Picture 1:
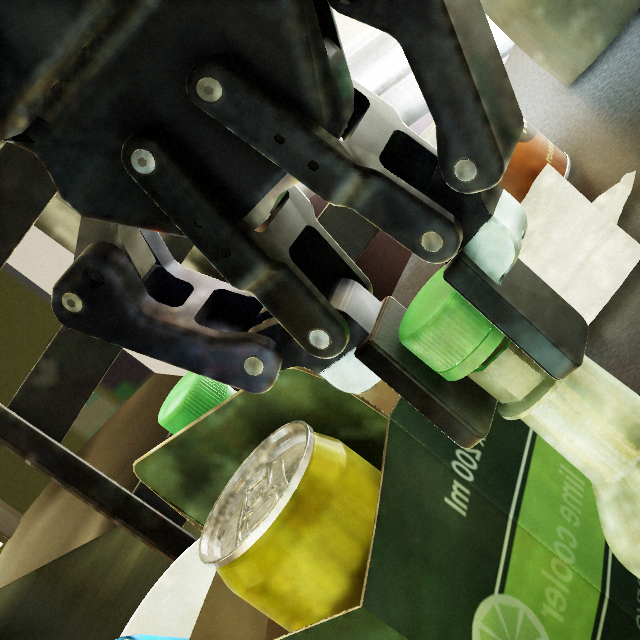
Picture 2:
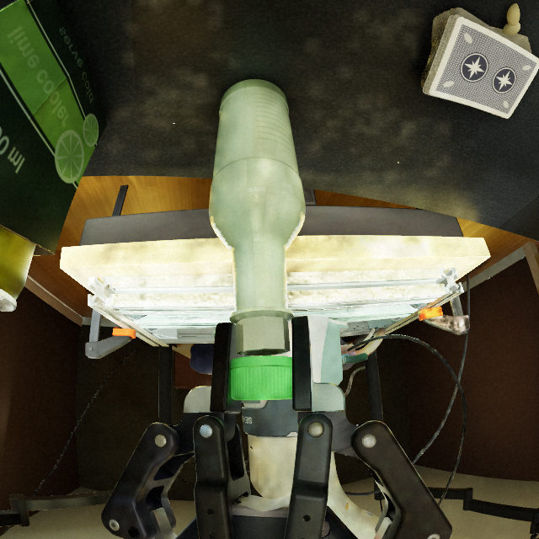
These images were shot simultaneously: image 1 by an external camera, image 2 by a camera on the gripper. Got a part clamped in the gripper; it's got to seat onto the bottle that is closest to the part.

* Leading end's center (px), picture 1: (481, 337)
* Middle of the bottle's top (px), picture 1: (493, 338)
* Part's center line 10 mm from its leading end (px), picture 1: (450, 311)
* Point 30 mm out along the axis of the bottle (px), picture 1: (399, 262)
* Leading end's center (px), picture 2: (263, 360)
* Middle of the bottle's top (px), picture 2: (263, 352)
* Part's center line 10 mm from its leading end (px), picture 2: (264, 385)
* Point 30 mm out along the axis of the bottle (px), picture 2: (267, 428)
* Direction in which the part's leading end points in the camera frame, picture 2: [-0.03, -0.89, 0.45]
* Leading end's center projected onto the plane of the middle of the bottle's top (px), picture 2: (263, 353)
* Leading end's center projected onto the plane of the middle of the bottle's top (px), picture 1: (491, 344)
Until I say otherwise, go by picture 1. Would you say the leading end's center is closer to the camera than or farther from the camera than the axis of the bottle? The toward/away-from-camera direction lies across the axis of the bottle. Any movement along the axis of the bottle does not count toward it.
Closer
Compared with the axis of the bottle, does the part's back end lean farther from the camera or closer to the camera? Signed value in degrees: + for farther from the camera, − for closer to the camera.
3
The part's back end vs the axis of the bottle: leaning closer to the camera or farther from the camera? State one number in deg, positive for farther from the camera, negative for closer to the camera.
3
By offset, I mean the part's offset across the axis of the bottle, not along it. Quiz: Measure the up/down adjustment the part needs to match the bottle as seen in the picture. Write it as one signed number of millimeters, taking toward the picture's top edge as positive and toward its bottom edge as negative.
+1 mm
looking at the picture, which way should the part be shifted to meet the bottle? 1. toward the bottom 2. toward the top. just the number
2
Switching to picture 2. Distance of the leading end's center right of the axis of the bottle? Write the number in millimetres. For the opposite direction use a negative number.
0
